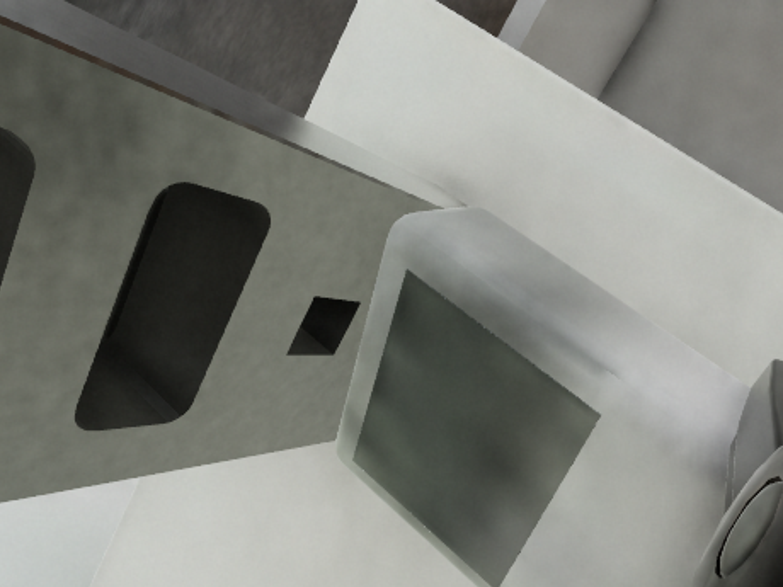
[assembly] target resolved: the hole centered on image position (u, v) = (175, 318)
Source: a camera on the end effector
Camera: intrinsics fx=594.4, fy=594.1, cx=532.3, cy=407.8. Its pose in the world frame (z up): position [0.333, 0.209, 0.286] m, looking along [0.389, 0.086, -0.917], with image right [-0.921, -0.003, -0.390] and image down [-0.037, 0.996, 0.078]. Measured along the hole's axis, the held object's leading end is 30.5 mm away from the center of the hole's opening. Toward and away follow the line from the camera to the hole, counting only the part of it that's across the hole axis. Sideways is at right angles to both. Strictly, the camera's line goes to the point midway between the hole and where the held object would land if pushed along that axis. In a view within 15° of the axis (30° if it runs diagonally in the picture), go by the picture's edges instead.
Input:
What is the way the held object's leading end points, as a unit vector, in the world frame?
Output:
[0.83, -0.56, 0.00]
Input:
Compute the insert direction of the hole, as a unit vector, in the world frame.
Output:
[0.83, -0.56, 0.00]
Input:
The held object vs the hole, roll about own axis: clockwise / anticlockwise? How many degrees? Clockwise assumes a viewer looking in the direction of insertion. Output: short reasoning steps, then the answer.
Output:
Across its leading end, its midline runs from [366, 432] to [432, 203]
Matched to the hole, that would run from [336, 442] to [462, 208]
So it's rolled about 19° anticlockwise
=> 19° anticlockwise
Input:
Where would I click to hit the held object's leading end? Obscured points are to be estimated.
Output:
[395, 333]
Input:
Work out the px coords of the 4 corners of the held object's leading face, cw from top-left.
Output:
[384, 208], [473, 199], [402, 415], [325, 451]
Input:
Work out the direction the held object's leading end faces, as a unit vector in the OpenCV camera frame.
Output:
[-0.76, -0.59, 0.27]
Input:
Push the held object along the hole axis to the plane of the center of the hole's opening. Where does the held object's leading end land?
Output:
[260, 225]
